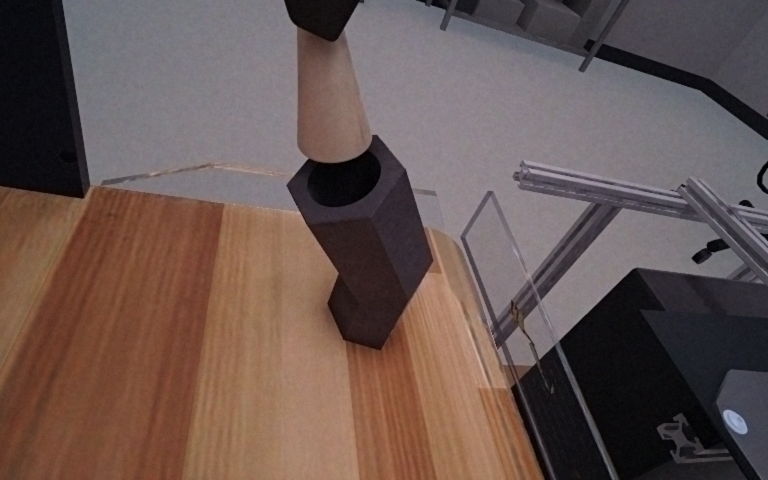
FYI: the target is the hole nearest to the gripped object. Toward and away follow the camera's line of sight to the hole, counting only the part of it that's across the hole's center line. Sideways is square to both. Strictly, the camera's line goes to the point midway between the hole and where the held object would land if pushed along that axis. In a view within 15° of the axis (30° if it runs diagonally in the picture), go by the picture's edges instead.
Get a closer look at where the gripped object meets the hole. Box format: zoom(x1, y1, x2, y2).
zoom(210, 0, 460, 250)
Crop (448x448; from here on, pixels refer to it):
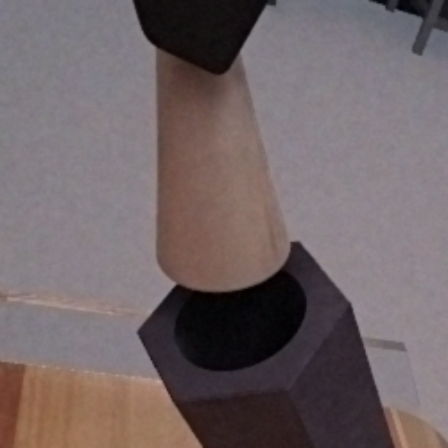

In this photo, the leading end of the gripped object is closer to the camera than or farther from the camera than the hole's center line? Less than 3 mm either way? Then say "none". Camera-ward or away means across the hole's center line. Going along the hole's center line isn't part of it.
farther

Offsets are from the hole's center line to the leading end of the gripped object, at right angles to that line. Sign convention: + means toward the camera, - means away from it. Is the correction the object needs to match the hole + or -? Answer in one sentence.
The correction is +.

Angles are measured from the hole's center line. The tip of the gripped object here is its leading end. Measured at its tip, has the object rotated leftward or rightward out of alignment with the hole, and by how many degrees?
Leftward, 14.1°

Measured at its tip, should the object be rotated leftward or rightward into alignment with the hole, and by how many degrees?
Rightward, 14.1°
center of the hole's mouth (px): [239, 316]
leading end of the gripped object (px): [223, 251]
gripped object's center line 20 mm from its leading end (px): [210, 151]
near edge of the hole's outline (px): [260, 362]
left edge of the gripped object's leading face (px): [158, 266]
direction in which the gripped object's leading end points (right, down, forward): [0.02, 0.65, 0.76]
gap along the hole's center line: 6 mm
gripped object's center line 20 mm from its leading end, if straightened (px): [183, 162]
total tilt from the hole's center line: 14.1 degrees
